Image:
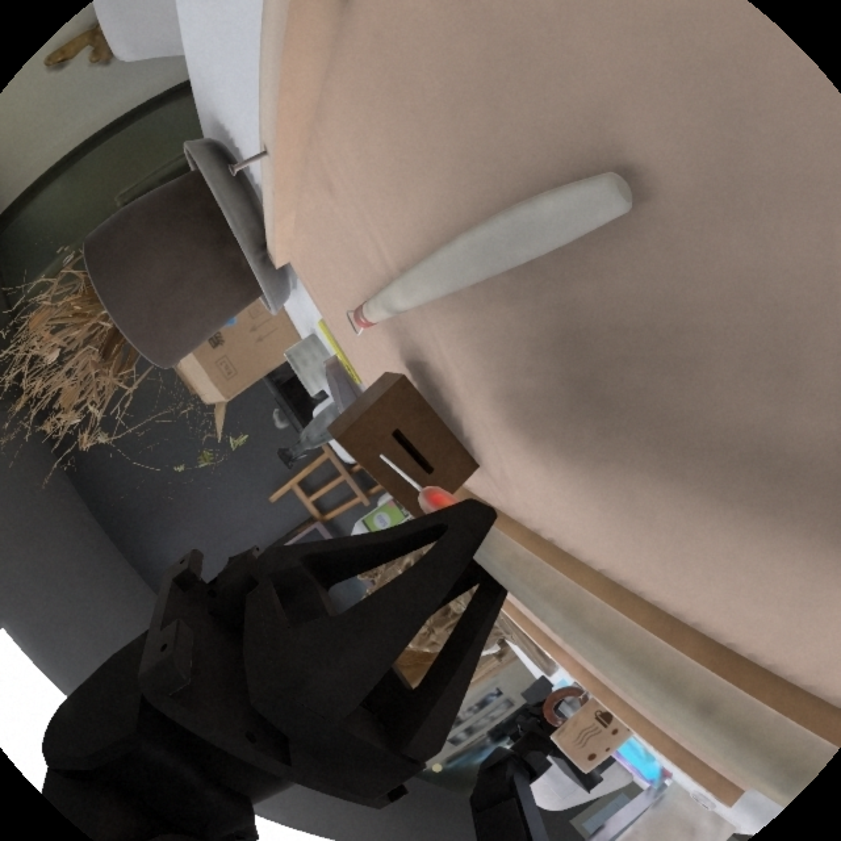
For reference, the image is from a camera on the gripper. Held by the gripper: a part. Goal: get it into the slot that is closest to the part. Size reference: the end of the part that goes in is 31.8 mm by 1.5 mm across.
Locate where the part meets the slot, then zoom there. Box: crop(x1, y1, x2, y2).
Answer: crop(340, 400, 480, 540)
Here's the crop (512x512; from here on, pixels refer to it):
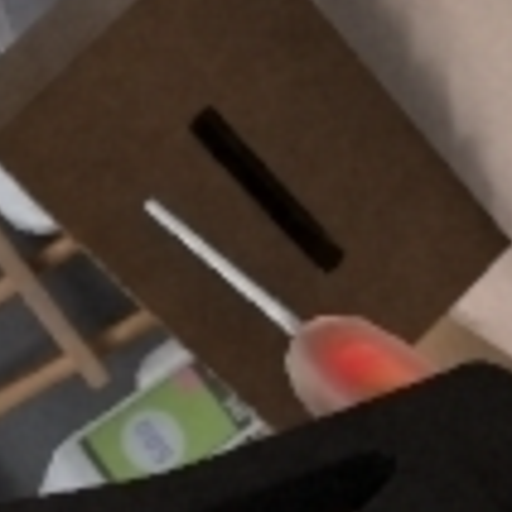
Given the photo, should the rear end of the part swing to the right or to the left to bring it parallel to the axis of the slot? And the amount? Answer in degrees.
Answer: 0°
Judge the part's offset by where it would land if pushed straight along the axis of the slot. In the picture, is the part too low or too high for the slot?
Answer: It's too low in the picture.
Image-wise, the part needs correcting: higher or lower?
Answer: Higher
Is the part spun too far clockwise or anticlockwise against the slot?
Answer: anticlockwise
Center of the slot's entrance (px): (270, 193)
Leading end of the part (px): (215, 257)
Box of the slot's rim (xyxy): [185, 102, 348, 277]
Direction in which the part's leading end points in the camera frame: [-0.37, -0.16, 0.91]
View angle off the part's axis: 25°
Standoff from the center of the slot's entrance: 0.8 mm
